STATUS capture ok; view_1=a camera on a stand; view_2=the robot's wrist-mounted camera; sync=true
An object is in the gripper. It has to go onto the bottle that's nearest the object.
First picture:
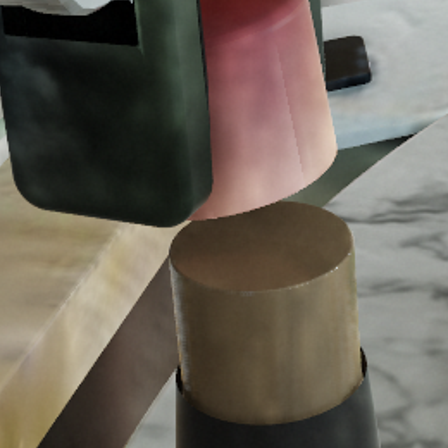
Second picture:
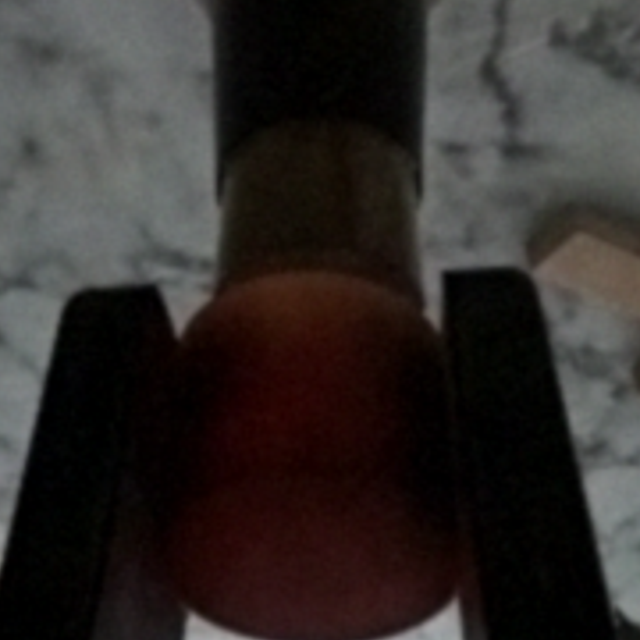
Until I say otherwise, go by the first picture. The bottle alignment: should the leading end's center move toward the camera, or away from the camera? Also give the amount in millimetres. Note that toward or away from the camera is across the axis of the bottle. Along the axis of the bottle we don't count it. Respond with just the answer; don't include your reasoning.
toward, 1.2 mm
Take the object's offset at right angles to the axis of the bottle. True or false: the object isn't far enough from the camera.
False
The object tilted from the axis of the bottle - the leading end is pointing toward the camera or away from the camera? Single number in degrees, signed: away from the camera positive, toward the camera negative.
-4
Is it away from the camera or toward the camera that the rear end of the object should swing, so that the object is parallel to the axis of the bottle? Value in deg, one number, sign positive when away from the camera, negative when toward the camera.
-4
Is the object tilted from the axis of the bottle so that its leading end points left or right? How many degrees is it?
right, 8°
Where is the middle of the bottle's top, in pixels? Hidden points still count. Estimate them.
(261, 243)
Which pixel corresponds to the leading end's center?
(229, 170)
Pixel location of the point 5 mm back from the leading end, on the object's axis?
(219, 129)
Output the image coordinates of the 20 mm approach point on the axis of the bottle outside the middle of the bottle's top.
(248, 83)
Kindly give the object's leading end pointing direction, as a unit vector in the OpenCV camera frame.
[0.20, 0.92, 0.35]
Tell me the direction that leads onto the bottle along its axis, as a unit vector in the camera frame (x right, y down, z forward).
[0.05, 0.91, 0.41]
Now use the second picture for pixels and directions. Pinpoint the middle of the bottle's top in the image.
(318, 318)
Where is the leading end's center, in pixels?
(310, 376)
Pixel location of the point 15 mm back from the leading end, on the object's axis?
(303, 517)
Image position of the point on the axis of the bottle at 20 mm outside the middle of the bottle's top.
(317, 504)
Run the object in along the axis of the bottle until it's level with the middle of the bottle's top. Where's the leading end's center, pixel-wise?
(310, 298)
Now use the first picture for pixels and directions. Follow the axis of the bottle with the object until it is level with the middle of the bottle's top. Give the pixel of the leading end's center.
(235, 240)
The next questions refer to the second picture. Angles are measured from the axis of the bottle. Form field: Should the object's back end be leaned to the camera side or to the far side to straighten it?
The back end should be leaned 9° to the far side.
